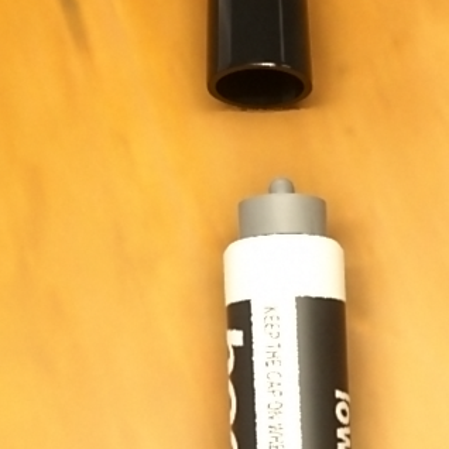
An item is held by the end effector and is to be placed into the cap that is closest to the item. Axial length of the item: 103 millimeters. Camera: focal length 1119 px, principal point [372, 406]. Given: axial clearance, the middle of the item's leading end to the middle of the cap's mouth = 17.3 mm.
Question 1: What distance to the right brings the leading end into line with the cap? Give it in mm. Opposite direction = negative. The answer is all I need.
-2.8
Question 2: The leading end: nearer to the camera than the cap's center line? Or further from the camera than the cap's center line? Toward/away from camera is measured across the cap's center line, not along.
Nearer
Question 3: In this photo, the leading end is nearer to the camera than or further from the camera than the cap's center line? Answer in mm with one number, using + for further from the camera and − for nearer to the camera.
-7.4
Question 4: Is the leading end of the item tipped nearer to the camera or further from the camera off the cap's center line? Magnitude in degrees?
3° nearer
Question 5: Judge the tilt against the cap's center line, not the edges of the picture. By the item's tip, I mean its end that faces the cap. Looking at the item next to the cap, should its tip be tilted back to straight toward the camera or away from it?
Its tip should be tilted back away from the camera.
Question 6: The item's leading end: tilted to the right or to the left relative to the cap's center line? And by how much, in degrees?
1° left
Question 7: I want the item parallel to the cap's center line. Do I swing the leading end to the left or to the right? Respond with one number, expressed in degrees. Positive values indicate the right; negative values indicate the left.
1
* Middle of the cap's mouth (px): [260, 87]
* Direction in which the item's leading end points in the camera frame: [-0.05, -1.00, 0.07]
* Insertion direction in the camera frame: [-0.04, -0.99, 0.12]
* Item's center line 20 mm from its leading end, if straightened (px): [285, 306]
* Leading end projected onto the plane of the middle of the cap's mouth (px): [277, 67]
